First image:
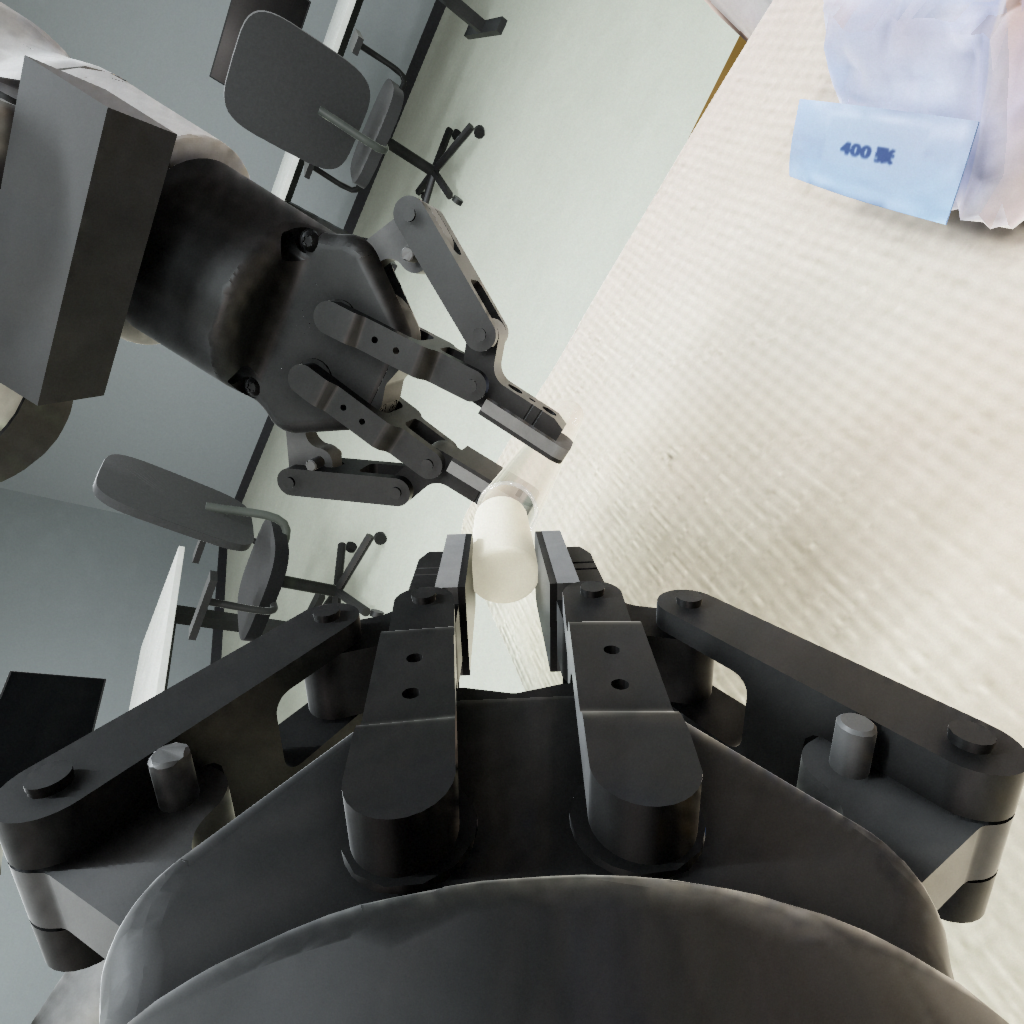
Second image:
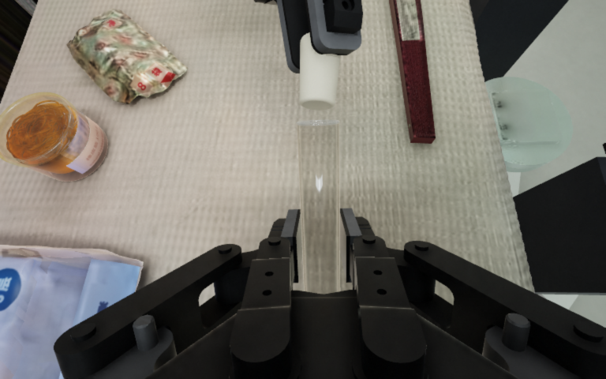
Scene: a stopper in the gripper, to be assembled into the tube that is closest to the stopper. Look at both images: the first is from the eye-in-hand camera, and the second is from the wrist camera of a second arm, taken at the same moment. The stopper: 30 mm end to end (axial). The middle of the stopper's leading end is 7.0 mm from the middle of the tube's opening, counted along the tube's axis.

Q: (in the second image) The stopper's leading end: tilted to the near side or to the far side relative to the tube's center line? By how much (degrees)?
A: 19° to the near side

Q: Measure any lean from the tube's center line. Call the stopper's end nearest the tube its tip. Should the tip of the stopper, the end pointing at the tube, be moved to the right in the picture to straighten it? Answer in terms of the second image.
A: Yes

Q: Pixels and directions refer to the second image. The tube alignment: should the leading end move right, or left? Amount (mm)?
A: 0.3 mm right

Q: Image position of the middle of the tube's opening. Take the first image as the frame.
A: [507, 511]

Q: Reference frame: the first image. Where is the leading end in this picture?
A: [501, 517]

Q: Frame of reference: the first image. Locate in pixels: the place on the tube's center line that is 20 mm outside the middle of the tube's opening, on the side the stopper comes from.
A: [493, 533]

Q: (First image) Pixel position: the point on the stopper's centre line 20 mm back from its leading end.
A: [502, 555]

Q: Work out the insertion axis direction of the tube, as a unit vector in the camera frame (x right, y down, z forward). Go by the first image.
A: [0.19, -0.31, 0.93]

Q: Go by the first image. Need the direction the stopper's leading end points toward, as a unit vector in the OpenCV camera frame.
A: [-0.04, -0.53, 0.84]

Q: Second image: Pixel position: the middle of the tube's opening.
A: [317, 121]

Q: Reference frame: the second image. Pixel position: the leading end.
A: [316, 105]

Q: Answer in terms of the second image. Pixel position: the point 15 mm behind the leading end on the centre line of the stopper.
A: [319, 73]

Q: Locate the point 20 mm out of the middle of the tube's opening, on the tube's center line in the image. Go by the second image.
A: [316, 75]

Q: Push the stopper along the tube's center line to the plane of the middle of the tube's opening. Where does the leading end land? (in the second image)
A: [317, 121]

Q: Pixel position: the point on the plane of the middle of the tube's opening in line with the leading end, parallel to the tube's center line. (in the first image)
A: [505, 510]
